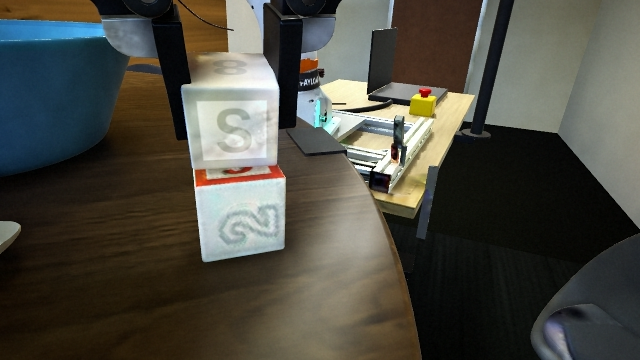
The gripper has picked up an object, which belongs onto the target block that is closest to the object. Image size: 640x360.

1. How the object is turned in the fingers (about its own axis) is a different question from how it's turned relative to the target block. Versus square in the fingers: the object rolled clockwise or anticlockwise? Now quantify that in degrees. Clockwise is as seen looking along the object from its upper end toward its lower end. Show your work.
Across its lower end, its midline runs from [193, 146] to [272, 144]
Square in the fingers, that would run from [194, 149] to [271, 141]
So it's rolled about 8° clockwise
=> 8° clockwise
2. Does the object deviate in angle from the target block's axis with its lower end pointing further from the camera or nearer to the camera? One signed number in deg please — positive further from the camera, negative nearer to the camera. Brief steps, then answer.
If it were straight, the object would be seen about 70° from end-on
It's seen about 56° from end-on
Its upper end leans 70 - 56 = 14° nearer to the camera, so its lower end points further from the camera
=> 14
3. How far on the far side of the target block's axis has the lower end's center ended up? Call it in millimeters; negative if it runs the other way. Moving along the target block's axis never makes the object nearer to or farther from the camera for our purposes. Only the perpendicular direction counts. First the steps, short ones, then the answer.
Lower end at [234, 145], target block at [236, 164]
Gap along the axis ≈ 4.4 mm
Pushed straight on, it lands at [235, 156]
Its miss has a component of 7.8 px further from the camera
Scale that way ≈ 1.03 px/mm
Offset = 7.8 / 1.03 = 7.6 mm
=> 7.6
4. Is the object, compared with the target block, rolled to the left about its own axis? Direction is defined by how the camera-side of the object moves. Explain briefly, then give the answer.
Across its lower end, its midline runs from [193, 146] to [272, 144]
Matched to the target block, that would run from [193, 149] to [272, 141]
So it's rolled about 6° to the left
=> yes
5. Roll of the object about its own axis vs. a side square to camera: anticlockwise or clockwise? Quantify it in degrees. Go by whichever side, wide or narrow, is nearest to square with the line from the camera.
0°
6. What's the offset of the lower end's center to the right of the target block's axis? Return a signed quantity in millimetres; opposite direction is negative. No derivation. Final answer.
-0.2
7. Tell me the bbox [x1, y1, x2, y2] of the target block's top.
[191, 146, 286, 187]
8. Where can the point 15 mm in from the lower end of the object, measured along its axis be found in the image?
[232, 109]
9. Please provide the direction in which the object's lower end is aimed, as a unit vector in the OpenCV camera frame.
[-0.10, 0.77, 0.63]
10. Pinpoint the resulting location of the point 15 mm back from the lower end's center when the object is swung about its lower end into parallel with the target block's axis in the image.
[231, 105]
